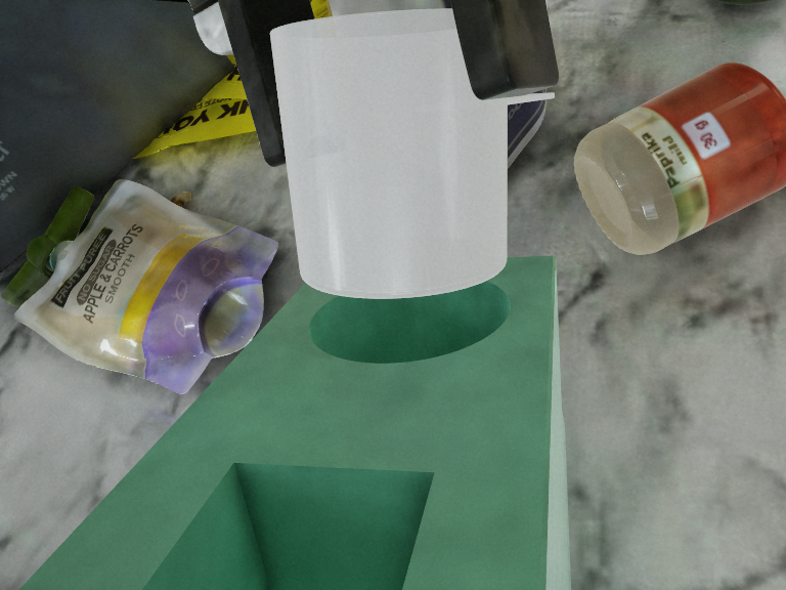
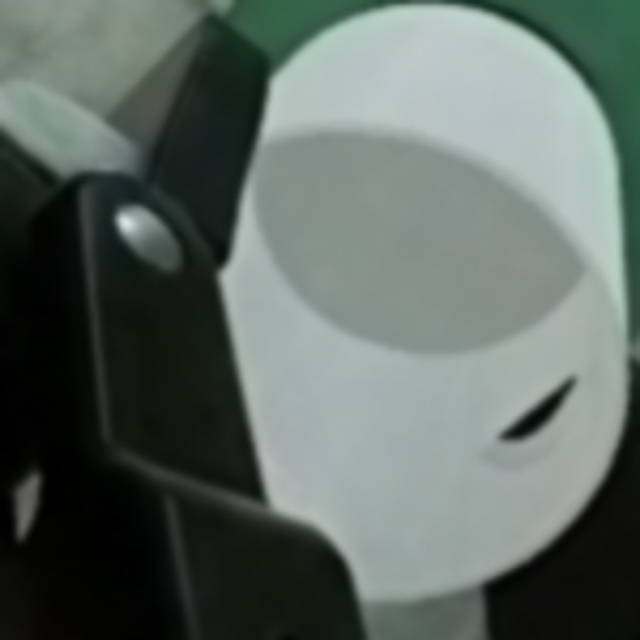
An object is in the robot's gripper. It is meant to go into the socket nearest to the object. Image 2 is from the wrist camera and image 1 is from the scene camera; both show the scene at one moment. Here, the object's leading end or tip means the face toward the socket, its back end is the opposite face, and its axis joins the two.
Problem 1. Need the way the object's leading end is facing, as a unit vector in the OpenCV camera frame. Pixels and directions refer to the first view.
[0.07, 0.95, 0.31]
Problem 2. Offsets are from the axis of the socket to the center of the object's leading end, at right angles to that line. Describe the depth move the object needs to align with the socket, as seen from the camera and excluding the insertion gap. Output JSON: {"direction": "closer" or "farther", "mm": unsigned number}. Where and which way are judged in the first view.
{"direction": "farther", "mm": 1.9}
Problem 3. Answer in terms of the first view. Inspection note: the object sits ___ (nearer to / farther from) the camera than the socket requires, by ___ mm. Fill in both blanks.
Nearer to, 1.9 mm
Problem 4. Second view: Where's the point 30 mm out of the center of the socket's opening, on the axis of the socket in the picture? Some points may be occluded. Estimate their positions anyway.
(421, 252)
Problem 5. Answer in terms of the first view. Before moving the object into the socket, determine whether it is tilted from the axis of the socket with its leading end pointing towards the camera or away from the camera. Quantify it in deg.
4.6 degrees towards
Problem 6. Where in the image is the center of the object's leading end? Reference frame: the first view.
(403, 267)
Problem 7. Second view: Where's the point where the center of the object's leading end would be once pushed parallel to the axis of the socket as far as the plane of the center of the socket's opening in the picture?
(432, 162)
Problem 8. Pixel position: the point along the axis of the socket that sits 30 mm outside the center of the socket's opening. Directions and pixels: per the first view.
(390, 182)
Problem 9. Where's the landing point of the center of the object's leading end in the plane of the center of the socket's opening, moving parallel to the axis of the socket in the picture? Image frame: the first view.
(410, 315)
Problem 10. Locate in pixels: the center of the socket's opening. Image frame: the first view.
(408, 311)
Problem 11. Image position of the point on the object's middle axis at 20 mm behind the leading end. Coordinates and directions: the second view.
(404, 251)
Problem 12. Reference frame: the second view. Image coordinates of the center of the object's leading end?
(428, 186)
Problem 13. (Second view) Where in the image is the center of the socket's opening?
(432, 176)
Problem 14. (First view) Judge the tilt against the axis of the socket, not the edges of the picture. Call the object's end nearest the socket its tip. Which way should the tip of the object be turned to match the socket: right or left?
Right
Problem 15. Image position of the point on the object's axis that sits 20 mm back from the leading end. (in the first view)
(397, 175)
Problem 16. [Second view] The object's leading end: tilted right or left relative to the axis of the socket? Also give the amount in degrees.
4.1 degrees right
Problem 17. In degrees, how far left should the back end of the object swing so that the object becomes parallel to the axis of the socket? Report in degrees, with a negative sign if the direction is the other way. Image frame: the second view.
-4.1
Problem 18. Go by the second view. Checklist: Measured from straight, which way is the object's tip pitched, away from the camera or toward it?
The tip is pitched 4.7° toward the camera.
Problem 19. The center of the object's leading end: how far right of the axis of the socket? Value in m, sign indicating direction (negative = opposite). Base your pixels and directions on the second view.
-0.0003
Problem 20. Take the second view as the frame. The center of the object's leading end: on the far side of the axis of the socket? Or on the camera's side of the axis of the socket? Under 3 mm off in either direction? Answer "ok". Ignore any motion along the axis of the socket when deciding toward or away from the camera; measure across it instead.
ok
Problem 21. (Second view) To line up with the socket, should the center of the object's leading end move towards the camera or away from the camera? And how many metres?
0.0019 m away
